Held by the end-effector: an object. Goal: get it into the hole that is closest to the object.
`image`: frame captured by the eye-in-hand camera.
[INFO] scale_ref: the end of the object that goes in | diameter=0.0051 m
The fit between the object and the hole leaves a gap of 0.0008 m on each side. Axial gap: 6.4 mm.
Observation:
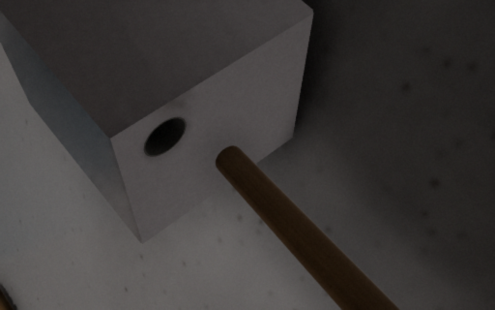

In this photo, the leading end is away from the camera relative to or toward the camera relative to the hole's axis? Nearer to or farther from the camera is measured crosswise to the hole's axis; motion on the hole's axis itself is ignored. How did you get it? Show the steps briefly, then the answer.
Leading end at (224, 153), hole at (165, 137)
Gap along the axis ≈ 6.4 mm
Pushed straight in, it lands at (196, 124)
Its miss has a component of 11.7 px away from the camera
Scale that way ≈ 3.5 px/mm
Offset = 11.7 / 3.5 = 3.3 mm
=> away
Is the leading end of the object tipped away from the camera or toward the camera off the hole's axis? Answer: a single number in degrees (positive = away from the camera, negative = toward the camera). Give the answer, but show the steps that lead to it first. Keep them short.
Leading end at (224, 153)
20 mm back along its center line: (322, 259)
If it were straight, that would be at (323, 257)
The difference has a component of 0.4 px away from the camera
At about 1.51 px/mm, that's 0.4 / 1.51 = 0.3 mm
Its tail end leans asin(0.3 / 20) = 1° that way, so its leading end points toward the camera
=> -1
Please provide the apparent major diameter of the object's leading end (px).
30 px
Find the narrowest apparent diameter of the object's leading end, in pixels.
12 px
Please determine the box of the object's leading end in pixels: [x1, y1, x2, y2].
[212, 142, 235, 165]
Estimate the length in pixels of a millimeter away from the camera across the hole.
3.6
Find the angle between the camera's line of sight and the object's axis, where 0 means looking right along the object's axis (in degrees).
66 degrees
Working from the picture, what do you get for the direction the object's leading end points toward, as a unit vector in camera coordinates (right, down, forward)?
[-0.64, -0.67, 0.38]
